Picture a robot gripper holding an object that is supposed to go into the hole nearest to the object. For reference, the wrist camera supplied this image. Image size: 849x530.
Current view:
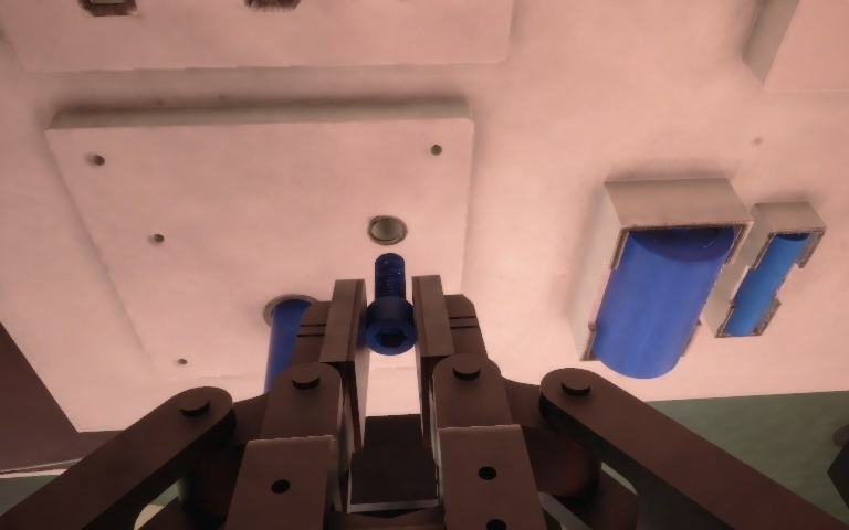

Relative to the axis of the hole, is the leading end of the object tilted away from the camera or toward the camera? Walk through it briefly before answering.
Leading end at x=389, y=263
20 mm back along its center line: x=390, y=314
If it were straight, that would be at x=392, y=320
The difference has a component of 6.1 px toward the camera
At about 2.61 px/mm, that's 6.1 / 2.61 = 2.3 mm
Its rear end leans asin(2.3 / 20) = 7° that way, so its leading end points away from the camera
=> Away

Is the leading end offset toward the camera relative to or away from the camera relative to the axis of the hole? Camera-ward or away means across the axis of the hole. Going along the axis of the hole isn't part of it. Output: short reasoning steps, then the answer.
Leading end at x=389, y=263, hole at x=386, y=230
Gap along the axis ≈ 23.3 mm
Pushed straight in, it lands at x=386, y=206
Its miss has a component of 23.8 px toward the camera
Scale that way ≈ 2.51 px/mm
Offset = 23.8 / 2.51 = 9.5 mm
=> Toward
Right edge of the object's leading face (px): x=404, y=262
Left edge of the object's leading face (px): x=374, y=264
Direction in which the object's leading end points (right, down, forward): [-0.05, -0.63, 0.78]
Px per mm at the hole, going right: 3.3
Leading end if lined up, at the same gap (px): x=389, y=287
